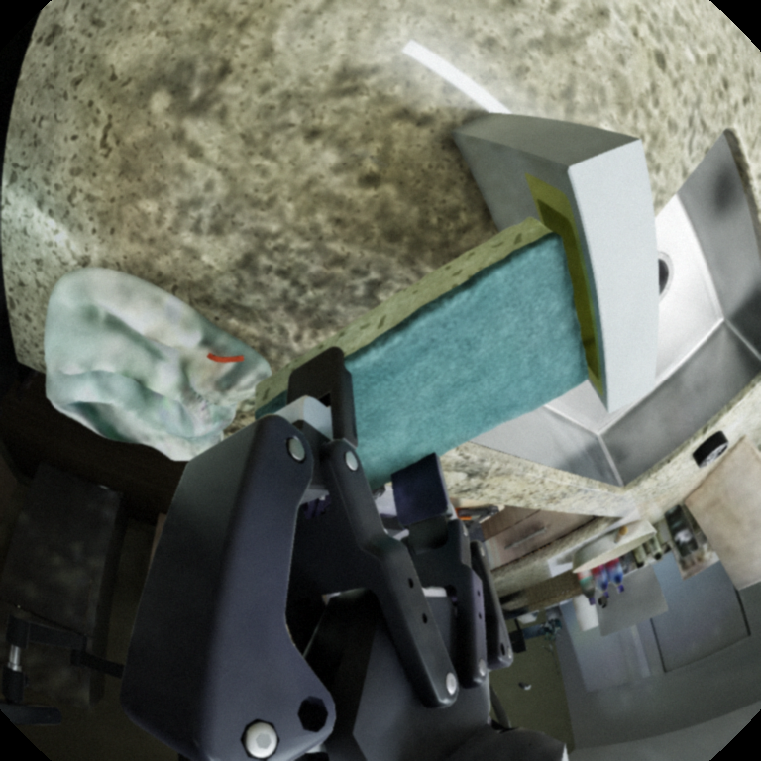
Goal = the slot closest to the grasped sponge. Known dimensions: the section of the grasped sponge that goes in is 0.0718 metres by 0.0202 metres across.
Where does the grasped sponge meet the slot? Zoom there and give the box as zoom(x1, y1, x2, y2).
zoom(320, 70, 710, 460)
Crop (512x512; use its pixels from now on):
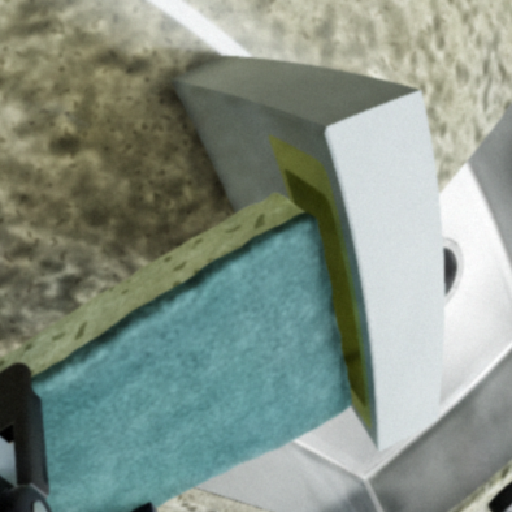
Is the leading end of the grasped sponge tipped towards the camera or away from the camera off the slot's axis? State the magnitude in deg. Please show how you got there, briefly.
If it were straight, the grasped sponge would be seen about 75° from end-on
It's seen about 72° from end-on
Its tail end leans 75 - 72 = 3° towards the camera, so its leading end points away from the camera
Final answer: Away, 3°
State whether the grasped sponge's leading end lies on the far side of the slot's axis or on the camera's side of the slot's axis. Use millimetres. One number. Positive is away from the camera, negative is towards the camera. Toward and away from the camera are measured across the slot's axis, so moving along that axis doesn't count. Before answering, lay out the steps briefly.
Leading end at x=326, y=306, slot at x=334, y=299
Gap along the axis ≈ 2.0 mm
Pushed straight in, it lands at x=332, y=303
Its miss has a component of 3.1 px away from the camera
Scale that way ≈ 0.96 px/mm
Offset = 3.1 / 0.96 = 3.2 mm
Final answer: 3.2
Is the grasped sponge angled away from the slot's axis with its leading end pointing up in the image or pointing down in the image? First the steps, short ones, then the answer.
Leading end at x=326, y=306
50 mm back along its center line: x=175, y=392
If it were straight, that would be at x=171, y=384
The difference has a component of 9.5 px down in the image
At about 3.57 px/mm, that's 9.5 / 3.57 = 2.7 mm
Its tail end leans asin(2.7 / 50) = 3° that way, so its leading end points up in the image
Final answer: Up
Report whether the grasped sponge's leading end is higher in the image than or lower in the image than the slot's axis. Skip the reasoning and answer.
Lower
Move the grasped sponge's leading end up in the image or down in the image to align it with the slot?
Up
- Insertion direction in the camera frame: [0.85, -0.43, -0.31]
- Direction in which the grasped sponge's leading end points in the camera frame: [0.84, -0.48, -0.27]
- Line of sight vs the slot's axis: 73°
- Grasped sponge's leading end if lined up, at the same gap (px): x=328, y=302
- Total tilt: 4°
